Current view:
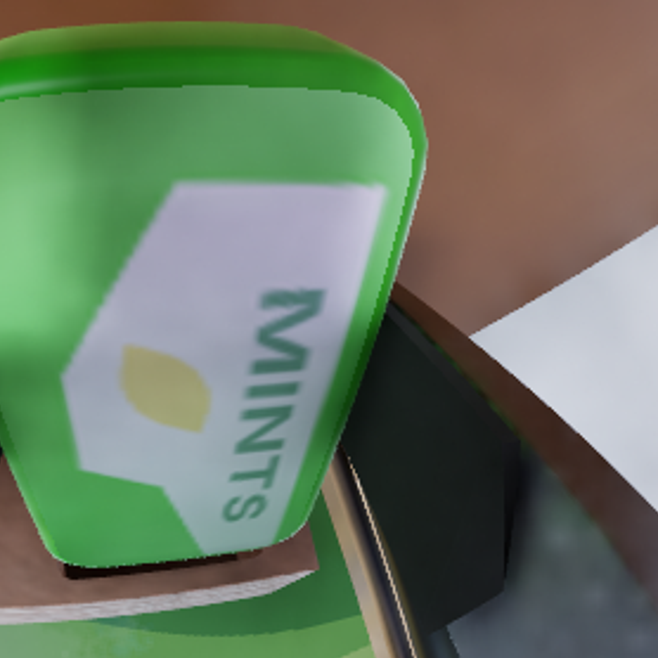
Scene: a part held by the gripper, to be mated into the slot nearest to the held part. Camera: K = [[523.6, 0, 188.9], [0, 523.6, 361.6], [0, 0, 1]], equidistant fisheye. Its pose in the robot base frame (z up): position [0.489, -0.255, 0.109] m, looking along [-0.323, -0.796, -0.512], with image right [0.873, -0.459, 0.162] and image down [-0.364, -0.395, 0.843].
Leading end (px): (173, 518)
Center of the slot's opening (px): (158, 524)
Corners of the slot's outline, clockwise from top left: (51, 488), (247, 469), (266, 555), (59, 581)
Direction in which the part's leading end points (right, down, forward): [-0.02, 0.72, 0.70]
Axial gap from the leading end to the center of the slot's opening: 0.024 m
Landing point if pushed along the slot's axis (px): (161, 543)
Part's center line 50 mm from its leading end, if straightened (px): (223, 405)
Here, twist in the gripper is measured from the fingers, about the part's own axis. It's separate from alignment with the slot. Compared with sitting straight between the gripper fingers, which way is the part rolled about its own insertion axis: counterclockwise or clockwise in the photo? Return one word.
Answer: counterclockwise
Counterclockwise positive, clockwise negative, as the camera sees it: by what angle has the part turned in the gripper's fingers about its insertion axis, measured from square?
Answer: 5.6°
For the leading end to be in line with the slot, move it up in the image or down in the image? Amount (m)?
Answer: Up, 0.005 m
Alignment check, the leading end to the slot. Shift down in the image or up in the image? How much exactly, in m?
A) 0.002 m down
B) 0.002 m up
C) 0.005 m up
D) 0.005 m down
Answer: C
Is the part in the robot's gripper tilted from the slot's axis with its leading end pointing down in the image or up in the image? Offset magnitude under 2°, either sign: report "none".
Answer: Down
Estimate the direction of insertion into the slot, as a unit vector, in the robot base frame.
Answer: [-0.59, -0.81, 0.00]
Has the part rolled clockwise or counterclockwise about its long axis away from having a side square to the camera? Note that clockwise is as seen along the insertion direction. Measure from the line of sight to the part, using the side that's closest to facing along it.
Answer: Counterclockwise
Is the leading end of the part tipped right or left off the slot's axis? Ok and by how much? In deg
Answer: Right, 7.1°
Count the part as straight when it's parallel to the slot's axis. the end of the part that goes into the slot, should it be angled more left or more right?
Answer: left
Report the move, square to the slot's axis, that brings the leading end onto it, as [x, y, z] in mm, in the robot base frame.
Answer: [-0.1, 0.1, -4.8]
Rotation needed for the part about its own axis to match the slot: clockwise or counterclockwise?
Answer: Counterclockwise
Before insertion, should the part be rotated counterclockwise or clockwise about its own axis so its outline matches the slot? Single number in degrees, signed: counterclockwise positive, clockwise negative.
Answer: 2.2
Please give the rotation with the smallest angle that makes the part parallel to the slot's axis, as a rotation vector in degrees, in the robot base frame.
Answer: [11, -8, -5]
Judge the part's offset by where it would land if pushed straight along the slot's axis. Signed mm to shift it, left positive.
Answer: 1 mm
